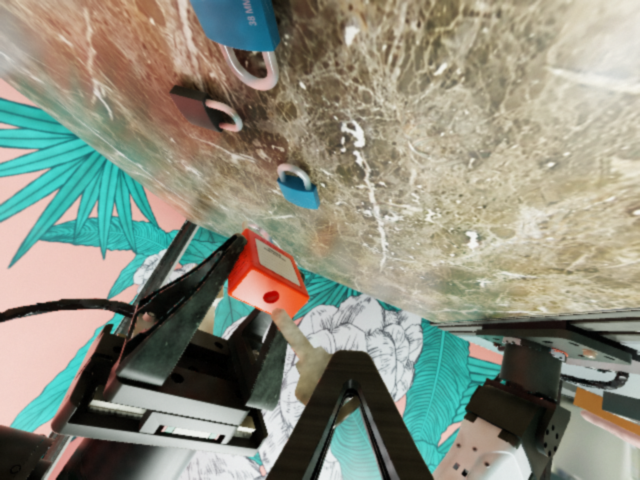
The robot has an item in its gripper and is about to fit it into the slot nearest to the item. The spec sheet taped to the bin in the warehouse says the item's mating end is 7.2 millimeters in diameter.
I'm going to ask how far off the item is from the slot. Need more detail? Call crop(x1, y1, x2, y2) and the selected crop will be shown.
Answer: crop(230, 270, 330, 370)
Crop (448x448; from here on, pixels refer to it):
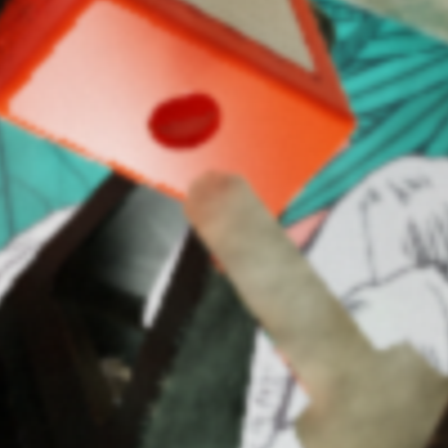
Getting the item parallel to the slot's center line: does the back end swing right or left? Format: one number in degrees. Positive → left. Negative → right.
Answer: 18
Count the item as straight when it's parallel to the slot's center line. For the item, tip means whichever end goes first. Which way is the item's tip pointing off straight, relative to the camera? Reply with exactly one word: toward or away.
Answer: toward
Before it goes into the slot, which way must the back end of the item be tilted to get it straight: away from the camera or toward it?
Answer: The back end must be tilted 6° toward the camera.
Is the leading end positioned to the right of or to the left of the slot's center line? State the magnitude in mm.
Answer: Right, 0.4 mm
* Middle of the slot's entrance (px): [185, 121]
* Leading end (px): [201, 180]
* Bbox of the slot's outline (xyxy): [148, 91, 221, 150]
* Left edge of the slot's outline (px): [148, 130]
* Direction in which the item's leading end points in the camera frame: [-0.57, -0.44, 0.69]
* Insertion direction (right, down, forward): [-0.29, -0.44, 0.85]
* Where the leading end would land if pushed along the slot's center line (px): [188, 121]
